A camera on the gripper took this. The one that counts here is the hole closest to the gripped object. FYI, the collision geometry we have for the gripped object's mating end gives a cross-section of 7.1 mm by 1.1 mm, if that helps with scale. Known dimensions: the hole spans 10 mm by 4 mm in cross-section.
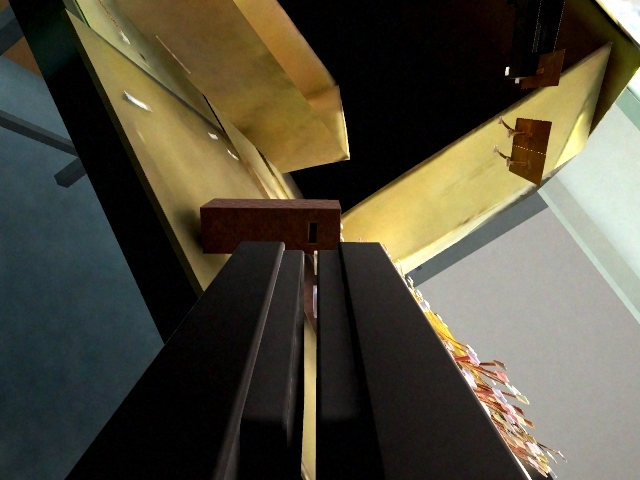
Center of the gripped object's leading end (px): (315, 259)
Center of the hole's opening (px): (312, 232)
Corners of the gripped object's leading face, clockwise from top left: (314, 250), (317, 250), (317, 269), (314, 269)
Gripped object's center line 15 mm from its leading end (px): (316, 273)
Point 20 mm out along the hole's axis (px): (311, 243)
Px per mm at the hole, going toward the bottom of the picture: 2.0
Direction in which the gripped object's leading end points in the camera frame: [-0.02, -0.25, 0.97]

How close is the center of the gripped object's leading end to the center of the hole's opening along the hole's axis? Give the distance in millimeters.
Unclear when looking along the axis: probably 38 to 59 mm. A look from the side would help.
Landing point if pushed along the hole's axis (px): (316, 229)
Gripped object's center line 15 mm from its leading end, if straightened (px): (315, 273)

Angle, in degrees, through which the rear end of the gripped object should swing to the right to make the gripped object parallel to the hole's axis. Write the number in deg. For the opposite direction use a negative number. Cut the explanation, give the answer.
-1

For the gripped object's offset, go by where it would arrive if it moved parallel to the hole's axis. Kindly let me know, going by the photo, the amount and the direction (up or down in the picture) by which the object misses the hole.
Up, 1.7 mm

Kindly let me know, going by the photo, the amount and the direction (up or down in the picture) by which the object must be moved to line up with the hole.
Down, 1.7 mm

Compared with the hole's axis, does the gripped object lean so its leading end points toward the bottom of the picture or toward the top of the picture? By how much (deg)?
0°
